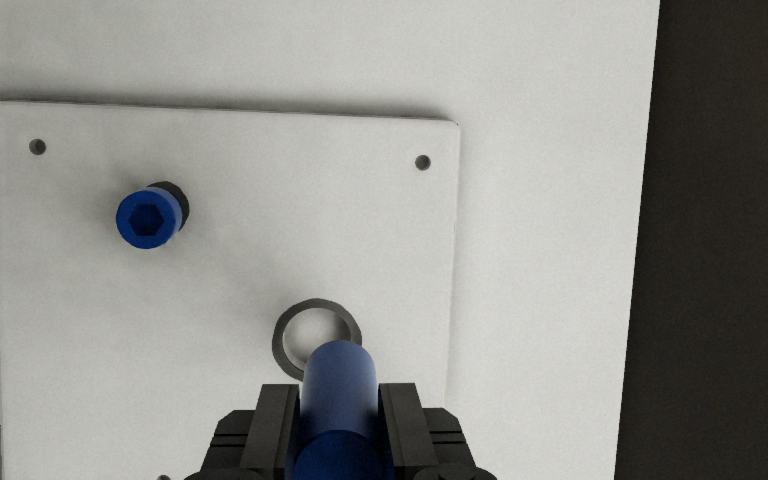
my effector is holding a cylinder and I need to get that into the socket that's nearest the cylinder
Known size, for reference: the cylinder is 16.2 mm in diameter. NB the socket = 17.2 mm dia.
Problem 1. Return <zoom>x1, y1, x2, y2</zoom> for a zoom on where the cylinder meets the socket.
<zoom>210, 230, 460, 480</zoom>
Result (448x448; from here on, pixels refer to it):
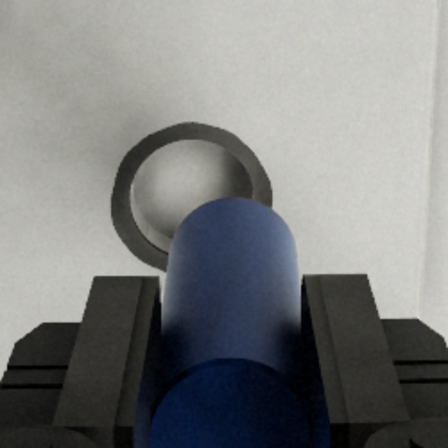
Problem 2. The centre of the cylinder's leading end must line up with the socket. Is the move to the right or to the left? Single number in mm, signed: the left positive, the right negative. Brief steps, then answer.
Leading end at [233, 256], socket at [192, 200]
Gap along the axis ≈ 16.2 mm
Pushed straight in, it lands at [233, 218]
Its miss has a component of 41.9 px to the right
Scale that way ≈ 7.27 px/mm
Offset = 41.9 / 7.27 = 5.8 mm
Answer: +5.8
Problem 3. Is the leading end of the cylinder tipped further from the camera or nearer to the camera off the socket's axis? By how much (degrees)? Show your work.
Leading end at [233, 256]
30 mm back along its center line: [231, 356]
If it were straight, that would be at [233, 347]
The difference has a component of 8.2 px further from the camera
At about 8.82 px/mm, that's 8.2 / 8.82 = 0.9 mm
Its tail end leans asin(0.9 / 30) = 2° that way, so its leading end points nearer to the camera
Answer: Nearer, 2°
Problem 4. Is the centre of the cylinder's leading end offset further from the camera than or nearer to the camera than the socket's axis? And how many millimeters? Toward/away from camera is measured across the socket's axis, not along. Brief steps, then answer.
Leading end at [233, 256], socket at [192, 200]
Gap along the axis ≈ 16.2 mm
Pushed straight in, it lands at [233, 218]
Its miss has a component of 16.9 px further from the camera
Scale that way ≈ 7.0 px/mm
Offset = 16.9 / 7.0 = 2.4 mm
Answer: Further, 2.4 mm
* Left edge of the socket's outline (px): [129, 197]
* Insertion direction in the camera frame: [-0.05, -0.17, 0.98]
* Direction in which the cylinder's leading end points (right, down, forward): [-0.04, -0.20, 0.98]
